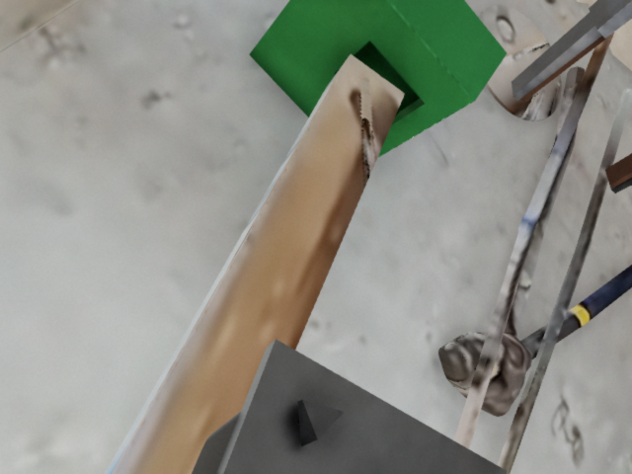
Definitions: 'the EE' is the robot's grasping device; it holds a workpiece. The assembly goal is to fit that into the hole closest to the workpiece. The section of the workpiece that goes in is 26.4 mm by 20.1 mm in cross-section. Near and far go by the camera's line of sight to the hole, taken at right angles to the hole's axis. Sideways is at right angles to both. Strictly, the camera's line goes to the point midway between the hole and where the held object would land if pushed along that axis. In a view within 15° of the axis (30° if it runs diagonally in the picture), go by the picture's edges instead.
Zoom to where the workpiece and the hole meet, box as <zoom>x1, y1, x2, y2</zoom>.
<zoom>100, 0, 420, 320</zoom>
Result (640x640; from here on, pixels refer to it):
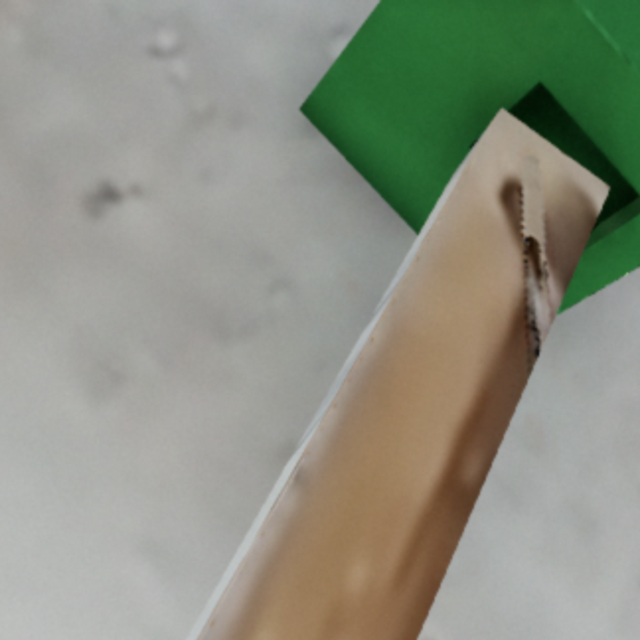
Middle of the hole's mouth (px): [556, 175]
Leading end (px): [531, 178]
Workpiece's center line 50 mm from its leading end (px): [437, 345]
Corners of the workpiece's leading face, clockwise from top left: [503, 105], [610, 187], [556, 245], [455, 171]
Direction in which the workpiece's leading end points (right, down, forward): [0.38, -0.73, 0.56]
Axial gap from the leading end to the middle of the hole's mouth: 5 mm
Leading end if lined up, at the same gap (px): [543, 191]
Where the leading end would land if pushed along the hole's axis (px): [544, 163]

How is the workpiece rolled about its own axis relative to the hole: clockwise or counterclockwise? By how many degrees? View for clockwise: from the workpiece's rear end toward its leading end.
Counterclockwise, 8.1°

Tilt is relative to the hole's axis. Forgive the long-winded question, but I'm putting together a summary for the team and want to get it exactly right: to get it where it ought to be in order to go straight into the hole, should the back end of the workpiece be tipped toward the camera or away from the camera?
Away

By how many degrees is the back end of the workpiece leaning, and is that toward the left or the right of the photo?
7.7°, toward the right.

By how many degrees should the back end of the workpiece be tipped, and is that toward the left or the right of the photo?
7.7°, toward the left.
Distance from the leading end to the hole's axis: 4 mm
